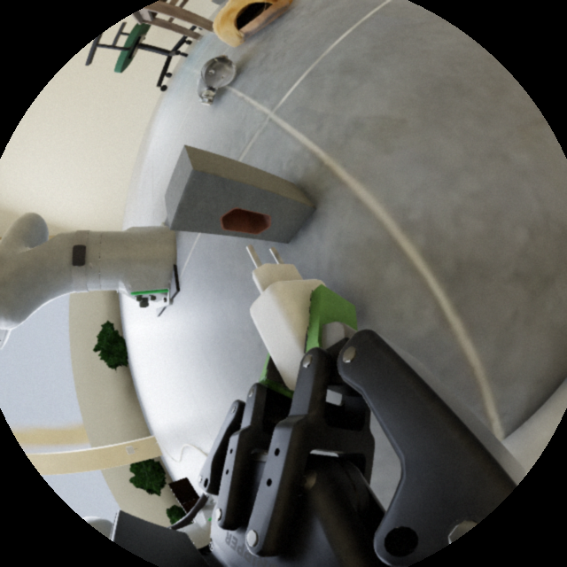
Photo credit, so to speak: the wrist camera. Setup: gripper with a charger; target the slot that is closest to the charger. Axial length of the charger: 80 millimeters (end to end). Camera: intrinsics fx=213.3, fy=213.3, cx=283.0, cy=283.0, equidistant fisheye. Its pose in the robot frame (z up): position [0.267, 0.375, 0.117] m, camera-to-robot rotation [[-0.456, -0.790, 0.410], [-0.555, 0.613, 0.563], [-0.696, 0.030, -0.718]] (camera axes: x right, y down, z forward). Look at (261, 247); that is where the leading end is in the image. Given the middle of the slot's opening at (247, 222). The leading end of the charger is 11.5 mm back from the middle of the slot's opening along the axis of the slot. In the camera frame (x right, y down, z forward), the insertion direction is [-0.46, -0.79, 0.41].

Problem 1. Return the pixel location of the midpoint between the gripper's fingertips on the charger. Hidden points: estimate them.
(310, 315)
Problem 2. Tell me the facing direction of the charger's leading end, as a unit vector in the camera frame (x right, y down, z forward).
[-0.46, -0.81, 0.37]
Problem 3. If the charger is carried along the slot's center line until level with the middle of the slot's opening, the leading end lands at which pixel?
(254, 235)
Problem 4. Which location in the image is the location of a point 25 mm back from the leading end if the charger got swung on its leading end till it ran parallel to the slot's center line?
(280, 280)
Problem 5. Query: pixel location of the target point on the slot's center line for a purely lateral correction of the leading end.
(254, 235)
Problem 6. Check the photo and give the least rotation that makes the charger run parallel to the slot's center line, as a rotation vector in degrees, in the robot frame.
[0, 2, 2]
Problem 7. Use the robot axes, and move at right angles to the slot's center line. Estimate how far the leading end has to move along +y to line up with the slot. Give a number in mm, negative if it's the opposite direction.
-8.7
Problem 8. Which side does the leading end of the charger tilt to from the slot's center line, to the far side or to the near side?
Near side
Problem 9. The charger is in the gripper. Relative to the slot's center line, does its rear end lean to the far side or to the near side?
Far side
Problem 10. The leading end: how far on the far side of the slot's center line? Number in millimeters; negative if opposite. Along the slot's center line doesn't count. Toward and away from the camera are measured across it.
+13.6
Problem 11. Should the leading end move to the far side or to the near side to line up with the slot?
Near side
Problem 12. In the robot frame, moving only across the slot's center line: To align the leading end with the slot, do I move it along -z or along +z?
+z
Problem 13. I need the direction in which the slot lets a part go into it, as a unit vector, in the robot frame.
[1.00, 0.00, 0.00]
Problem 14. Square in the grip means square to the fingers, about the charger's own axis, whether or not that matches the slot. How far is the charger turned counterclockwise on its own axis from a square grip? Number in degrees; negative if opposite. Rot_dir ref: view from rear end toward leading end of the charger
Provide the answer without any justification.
0
